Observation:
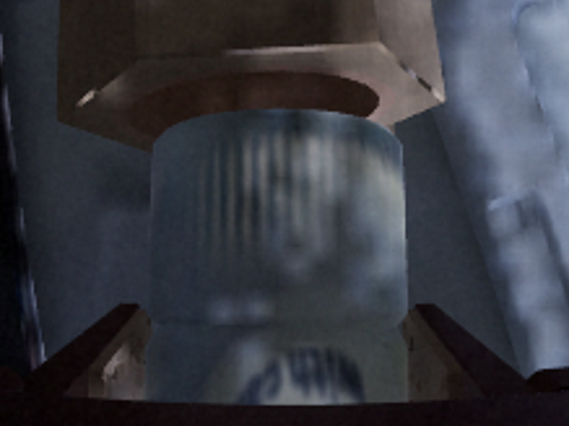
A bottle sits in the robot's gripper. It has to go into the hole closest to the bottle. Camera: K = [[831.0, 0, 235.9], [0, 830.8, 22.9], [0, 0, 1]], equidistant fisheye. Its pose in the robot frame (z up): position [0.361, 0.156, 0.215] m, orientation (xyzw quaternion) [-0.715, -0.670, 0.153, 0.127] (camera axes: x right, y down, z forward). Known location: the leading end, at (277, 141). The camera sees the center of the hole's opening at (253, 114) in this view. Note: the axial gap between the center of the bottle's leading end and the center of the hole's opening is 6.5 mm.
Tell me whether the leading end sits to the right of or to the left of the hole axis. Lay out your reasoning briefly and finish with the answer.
Leading end at (277, 141), hole at (253, 114)
Gap along the axis ≈ 6.5 mm
Pushed straight in, it lands at (274, 105)
Its miss has a component of 21.9 px to the right
Scale that way ≈ 5.69 px/mm
Offset = 21.9 / 5.69 = 3.8 mm
So: Right
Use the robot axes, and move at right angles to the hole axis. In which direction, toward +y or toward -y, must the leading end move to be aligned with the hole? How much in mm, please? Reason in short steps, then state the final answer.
Move to the right ≈ -3.9 mm, along [0.00, 1.00, 0.00]
Move away from the viewer ≈ 4.6 mm, along [0.00, 0.00, -1.00]
y: -3.9 × 1.0 + 4.6 × 0.0 = -3.9 mm
So: 3.9 mm -y
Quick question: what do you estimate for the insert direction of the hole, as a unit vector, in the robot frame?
[-1.00, 0.00, 0.00]
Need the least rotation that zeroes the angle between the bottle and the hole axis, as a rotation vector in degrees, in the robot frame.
[0, 0, 4]
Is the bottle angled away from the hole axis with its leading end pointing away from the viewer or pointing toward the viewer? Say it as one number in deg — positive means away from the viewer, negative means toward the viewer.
0
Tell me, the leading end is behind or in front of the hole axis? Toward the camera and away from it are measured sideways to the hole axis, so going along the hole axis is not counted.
In front
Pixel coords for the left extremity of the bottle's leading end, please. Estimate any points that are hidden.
(156, 141)
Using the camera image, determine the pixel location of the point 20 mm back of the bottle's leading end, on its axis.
(277, 257)
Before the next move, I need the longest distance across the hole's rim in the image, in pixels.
253
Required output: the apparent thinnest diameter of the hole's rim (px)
73
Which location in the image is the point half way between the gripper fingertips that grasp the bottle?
(276, 372)
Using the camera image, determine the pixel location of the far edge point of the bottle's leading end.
(277, 168)
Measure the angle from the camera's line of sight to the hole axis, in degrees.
73
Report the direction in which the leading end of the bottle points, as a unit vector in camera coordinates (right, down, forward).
[0.01, -0.92, 0.39]
